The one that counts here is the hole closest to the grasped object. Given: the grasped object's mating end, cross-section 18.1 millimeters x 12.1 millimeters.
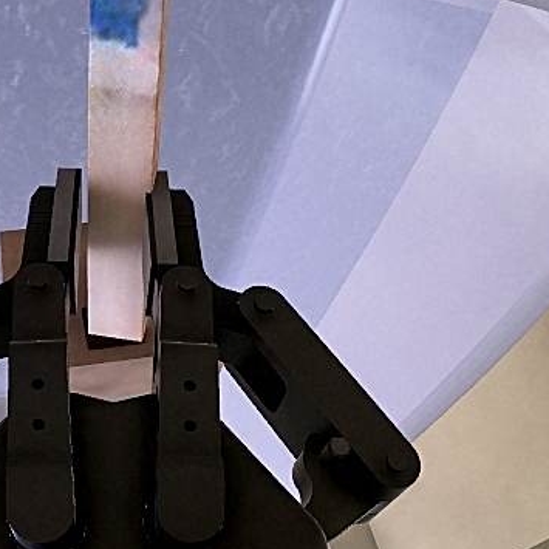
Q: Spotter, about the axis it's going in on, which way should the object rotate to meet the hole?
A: Counterclockwise
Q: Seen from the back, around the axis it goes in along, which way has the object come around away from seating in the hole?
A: Clockwise
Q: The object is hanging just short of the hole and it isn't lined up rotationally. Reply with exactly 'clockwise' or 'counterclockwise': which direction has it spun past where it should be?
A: clockwise
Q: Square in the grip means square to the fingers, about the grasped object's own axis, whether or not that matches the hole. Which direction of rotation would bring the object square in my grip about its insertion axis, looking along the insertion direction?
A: Counterclockwise
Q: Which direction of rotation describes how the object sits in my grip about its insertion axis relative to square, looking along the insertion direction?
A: Clockwise
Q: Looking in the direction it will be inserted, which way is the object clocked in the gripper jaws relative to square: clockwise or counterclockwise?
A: Clockwise
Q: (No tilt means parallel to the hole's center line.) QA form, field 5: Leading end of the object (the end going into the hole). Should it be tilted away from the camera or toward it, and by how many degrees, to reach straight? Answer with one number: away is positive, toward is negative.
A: 15°
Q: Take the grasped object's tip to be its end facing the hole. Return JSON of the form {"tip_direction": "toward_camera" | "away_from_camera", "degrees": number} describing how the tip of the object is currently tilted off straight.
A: {"tip_direction": "toward_camera", "degrees": 15}
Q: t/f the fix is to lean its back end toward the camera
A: true
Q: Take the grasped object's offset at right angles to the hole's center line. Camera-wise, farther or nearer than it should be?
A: Nearer
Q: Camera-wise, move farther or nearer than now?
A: Farther
